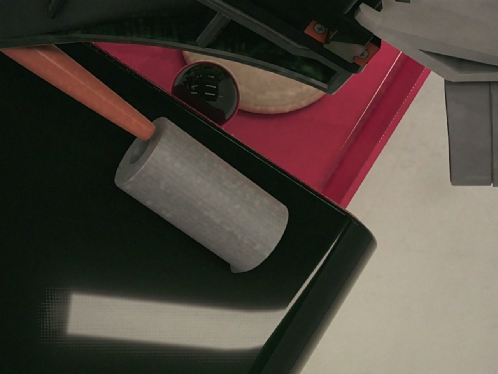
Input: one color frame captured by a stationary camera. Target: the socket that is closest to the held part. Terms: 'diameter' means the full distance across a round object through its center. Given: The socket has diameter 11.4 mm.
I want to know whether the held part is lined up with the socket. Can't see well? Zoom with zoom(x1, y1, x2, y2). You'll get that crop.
zoom(60, 80, 200, 220)
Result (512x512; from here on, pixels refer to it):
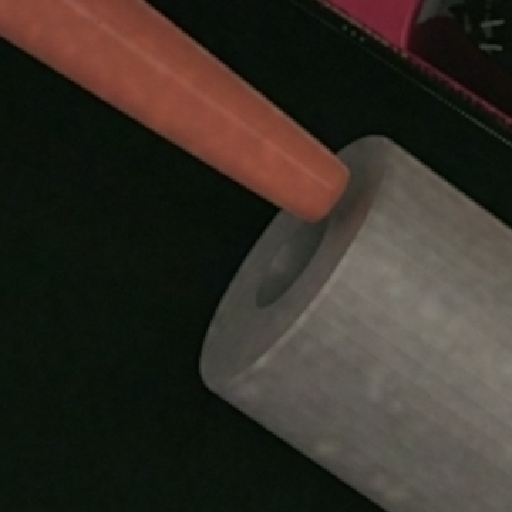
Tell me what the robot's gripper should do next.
Move the held part 0.7 cm toward the bottom of the picture and 0.5 cm to the far side. Then guide it straight in.
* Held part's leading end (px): [337, 201]
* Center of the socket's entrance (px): [292, 259]
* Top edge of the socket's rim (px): [327, 210]
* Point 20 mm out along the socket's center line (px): [123, 138]
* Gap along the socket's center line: 0.1 cm
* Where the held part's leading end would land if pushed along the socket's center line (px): [346, 207]
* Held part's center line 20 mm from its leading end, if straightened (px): [167, 78]
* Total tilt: 0.8°
